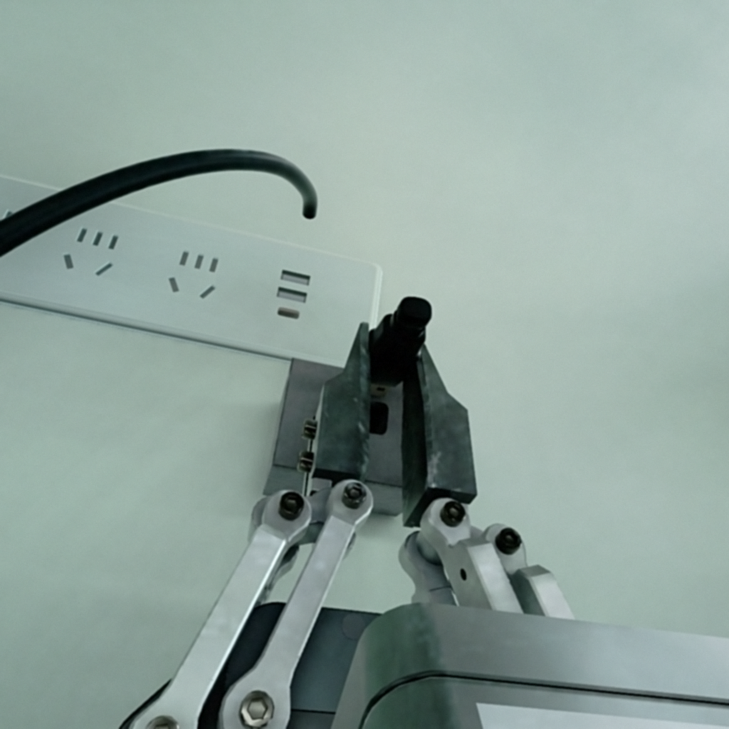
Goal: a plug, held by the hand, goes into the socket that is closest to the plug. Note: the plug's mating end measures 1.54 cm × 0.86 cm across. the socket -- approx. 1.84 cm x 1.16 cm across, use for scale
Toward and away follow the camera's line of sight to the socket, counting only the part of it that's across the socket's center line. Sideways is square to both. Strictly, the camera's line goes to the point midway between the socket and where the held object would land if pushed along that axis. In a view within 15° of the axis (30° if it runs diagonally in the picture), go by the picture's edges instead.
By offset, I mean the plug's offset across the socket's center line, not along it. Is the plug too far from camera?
Yes

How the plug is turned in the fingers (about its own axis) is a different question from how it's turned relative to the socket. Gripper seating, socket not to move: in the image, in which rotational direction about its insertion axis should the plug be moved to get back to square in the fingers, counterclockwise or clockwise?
Clockwise

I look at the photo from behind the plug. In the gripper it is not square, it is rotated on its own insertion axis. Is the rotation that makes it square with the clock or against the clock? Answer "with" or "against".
with

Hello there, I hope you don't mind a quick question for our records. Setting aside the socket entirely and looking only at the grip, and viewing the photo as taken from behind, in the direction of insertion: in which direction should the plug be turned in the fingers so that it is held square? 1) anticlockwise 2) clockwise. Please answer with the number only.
2

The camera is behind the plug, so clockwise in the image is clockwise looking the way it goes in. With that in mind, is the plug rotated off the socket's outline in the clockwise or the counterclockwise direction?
It's rotated off in the counterclockwise direction.

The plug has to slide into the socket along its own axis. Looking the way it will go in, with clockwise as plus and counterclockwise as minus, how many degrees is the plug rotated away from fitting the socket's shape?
-3°

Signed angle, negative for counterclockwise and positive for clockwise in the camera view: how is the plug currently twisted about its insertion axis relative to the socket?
-3°
